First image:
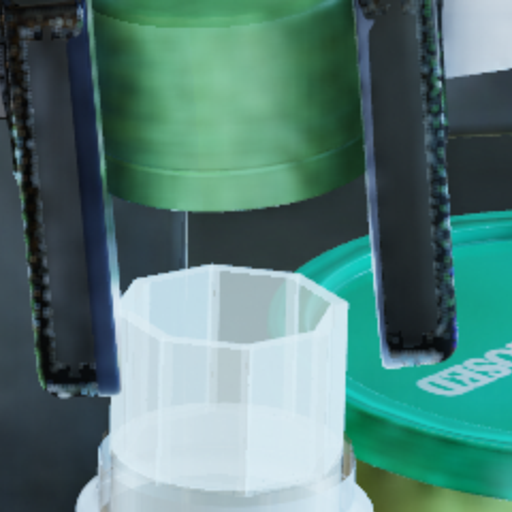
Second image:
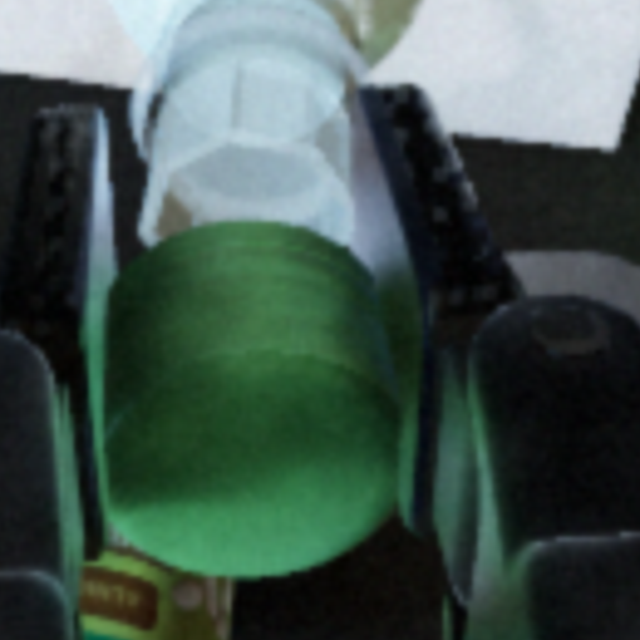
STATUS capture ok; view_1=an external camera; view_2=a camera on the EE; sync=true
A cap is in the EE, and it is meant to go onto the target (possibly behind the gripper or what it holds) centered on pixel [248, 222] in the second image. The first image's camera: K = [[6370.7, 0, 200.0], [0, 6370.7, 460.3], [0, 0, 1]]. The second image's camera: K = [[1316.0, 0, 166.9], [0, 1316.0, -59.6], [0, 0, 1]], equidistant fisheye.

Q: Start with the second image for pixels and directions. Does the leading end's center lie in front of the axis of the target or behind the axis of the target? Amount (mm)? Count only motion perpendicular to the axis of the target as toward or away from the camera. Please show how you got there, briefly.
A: The second image: leading end at [242, 340], target at [248, 222]
The first image: leading end at [233, 157], target at [230, 306]
Let g be the gap along the axis, d the offset away from the second image's camera, and s the offset to the right in the second image
s ≈ 0.3 mm
In the second image it looks 10.4 mm out along the axis: 0.57 g + 0.82 d = 10.4
In the first image it looks 13.1 mm out along the axis: 0.93 g + 0.36 d + 0.02 s = 13.1
Solving: g = 12.5 mm, d = 4.0 mm
Answer: 4.0 mm behind
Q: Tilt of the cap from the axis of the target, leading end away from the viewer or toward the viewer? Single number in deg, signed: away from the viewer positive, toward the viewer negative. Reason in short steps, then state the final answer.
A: Leading end at [242, 340]
10 mm back along its center line: [248, 416]
If it were straight, that would be at [236, 418]
The difference has a component of 2.2 px toward the viewer
At about 8.84 px/mm, that's 2.2 / 8.84 = 0.2 mm
Its tail end leans asin(0.2 / 10) = 1° that way, so its leading end points away from the viewer
Answer: +1
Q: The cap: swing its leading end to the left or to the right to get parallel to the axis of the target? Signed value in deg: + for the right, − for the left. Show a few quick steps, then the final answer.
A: Leading end at [242, 340]
10 mm back along its center line: [248, 416]
If it were straight, that would be at [236, 418]
The difference has a component of 11.8 px to the right
At about 12.41 px/mm, that's 11.8 / 12.41 = 1.0 mm
Its tail end leans asin(1.0 / 10) = 6° that way, so its leading end points to the left
Answer: +6
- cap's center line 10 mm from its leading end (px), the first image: [225, 50]
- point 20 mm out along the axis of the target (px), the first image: [236, 91]
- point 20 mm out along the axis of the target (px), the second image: [237, 362]
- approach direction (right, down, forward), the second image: [0.09, -0.38, 0.92]
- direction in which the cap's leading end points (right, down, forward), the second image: [0.00, -0.36, 0.93]
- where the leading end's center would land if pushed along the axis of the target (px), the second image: [248, 256]
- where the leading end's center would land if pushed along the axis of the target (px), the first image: [230, 290]
